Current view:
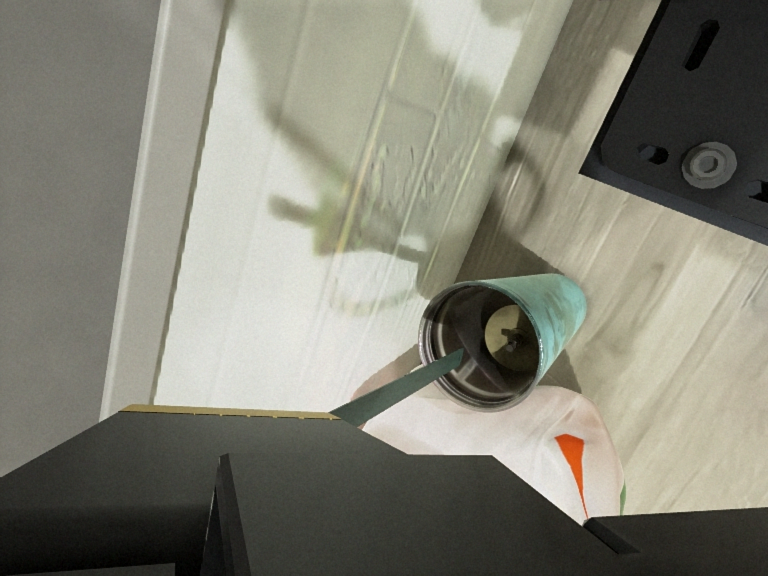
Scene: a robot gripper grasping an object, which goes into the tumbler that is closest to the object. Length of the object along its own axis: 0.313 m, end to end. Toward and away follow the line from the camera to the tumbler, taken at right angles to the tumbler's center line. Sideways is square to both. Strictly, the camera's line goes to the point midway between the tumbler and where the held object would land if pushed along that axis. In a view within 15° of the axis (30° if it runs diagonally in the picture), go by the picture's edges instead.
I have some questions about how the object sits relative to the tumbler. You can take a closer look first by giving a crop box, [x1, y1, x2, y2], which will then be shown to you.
[340, 210, 600, 470]
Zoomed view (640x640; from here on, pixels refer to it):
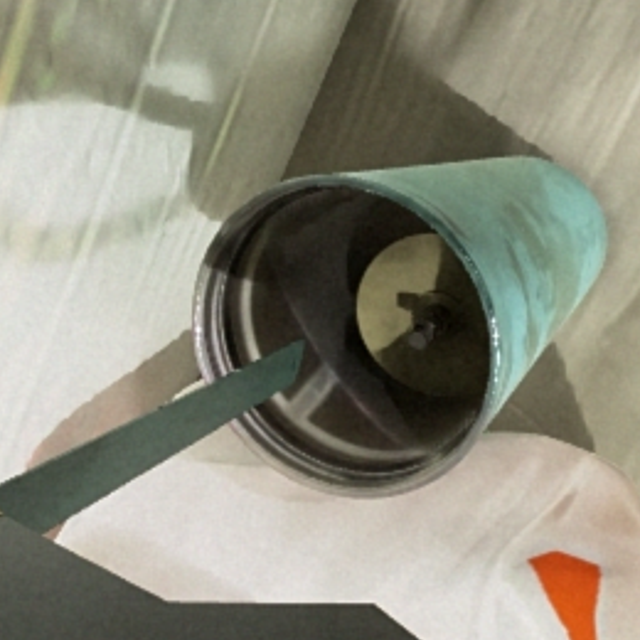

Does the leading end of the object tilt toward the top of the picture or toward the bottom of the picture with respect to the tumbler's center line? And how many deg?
Down, 0.4 degrees

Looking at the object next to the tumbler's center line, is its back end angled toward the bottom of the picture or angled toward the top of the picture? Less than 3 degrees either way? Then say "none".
none

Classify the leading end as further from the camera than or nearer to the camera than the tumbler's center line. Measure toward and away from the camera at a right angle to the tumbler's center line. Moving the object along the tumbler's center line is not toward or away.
Further

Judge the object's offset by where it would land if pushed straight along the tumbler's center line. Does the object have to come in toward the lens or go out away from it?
in

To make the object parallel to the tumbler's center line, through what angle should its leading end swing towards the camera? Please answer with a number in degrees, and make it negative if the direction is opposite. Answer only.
13.5

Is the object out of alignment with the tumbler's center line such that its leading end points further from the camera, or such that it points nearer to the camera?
Further

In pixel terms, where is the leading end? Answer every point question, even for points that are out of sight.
(300, 356)

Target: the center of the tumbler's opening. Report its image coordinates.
(333, 339)

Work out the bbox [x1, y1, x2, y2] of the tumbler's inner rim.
[197, 184, 491, 490]

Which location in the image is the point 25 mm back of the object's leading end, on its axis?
(278, 369)

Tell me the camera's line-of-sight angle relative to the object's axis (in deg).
15.8 degrees

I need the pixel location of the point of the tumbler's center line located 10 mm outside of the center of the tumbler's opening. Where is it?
(319, 347)

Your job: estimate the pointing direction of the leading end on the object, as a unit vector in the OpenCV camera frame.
[0.39, 0.00, 0.92]

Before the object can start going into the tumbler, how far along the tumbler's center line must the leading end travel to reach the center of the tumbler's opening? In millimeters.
4.9 mm

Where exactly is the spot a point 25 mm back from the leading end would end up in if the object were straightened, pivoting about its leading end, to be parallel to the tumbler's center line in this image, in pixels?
(260, 379)

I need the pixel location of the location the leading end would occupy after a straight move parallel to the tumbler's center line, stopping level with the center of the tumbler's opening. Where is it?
(308, 352)
